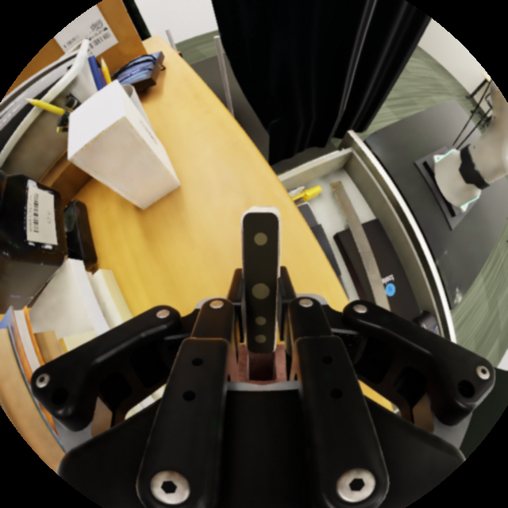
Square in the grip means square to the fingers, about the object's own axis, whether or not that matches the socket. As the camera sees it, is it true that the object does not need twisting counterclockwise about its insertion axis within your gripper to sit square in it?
No

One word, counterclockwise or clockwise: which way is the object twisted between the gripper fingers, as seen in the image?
clockwise

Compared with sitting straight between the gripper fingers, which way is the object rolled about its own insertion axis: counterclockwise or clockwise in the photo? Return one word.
clockwise

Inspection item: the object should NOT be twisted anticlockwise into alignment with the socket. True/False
False

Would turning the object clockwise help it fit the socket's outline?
No.

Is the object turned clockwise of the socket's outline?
Yes.

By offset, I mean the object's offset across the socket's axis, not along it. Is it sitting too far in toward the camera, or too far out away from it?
Too far out away from it
